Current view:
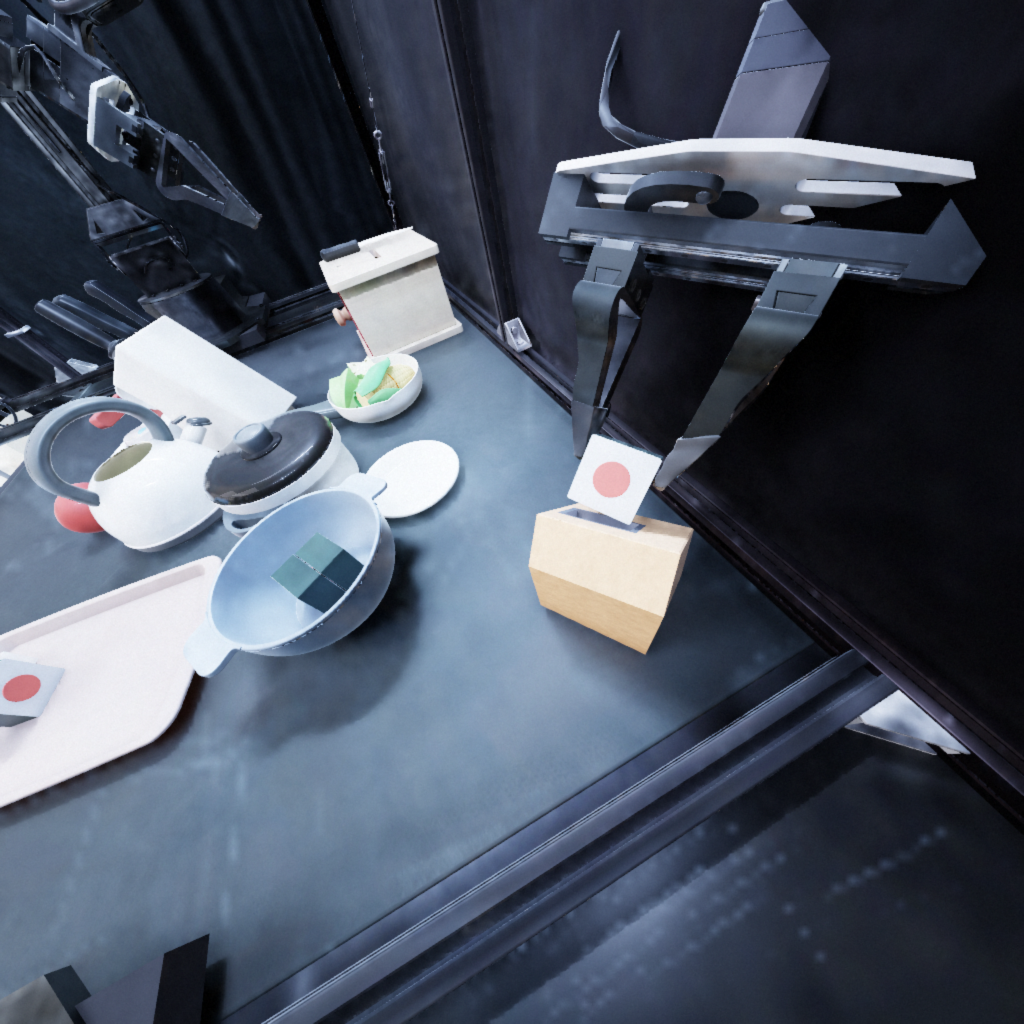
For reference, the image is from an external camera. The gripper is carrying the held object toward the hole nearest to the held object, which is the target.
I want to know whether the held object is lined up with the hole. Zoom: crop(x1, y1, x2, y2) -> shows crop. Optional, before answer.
crop(550, 420, 680, 550)
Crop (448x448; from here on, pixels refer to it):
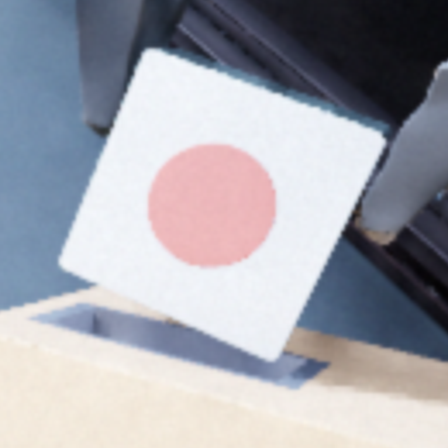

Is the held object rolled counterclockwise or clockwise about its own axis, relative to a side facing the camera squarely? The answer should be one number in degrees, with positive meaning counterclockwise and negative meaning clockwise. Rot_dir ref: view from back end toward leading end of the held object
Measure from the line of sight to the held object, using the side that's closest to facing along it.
-6.1

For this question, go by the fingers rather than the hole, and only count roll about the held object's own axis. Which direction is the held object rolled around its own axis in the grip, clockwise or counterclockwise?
counterclockwise

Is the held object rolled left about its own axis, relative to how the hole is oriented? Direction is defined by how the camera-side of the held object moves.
no

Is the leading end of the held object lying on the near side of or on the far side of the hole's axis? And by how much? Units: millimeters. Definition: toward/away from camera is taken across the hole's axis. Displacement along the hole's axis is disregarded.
Hard to tell from this view: somewhere between 3.0 mm to the near side and 9.0 mm to the far side. A closer look or another angle would help.

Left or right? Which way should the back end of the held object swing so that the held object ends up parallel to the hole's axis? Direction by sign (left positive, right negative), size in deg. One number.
+11.7

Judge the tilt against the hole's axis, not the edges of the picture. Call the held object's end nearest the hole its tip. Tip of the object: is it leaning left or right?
Left.

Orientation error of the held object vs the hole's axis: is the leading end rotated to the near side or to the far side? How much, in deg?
far side, 5.2 deg

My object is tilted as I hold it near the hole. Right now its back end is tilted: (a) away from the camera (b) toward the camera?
b

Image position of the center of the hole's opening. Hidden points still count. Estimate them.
(177, 340)

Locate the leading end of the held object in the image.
(175, 301)

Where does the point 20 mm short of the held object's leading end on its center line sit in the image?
(227, 185)

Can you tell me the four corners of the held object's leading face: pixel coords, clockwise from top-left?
(56, 266), (90, 246), (291, 334), (275, 364)

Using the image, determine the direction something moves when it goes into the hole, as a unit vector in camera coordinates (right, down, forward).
[-0.14, 0.96, 0.23]

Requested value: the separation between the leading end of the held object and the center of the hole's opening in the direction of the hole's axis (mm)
6.3 mm

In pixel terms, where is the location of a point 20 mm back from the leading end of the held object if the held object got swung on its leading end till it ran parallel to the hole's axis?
(201, 176)

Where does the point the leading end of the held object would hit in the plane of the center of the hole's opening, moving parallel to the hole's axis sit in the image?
(167, 338)

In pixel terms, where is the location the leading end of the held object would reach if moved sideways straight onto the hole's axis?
(185, 303)
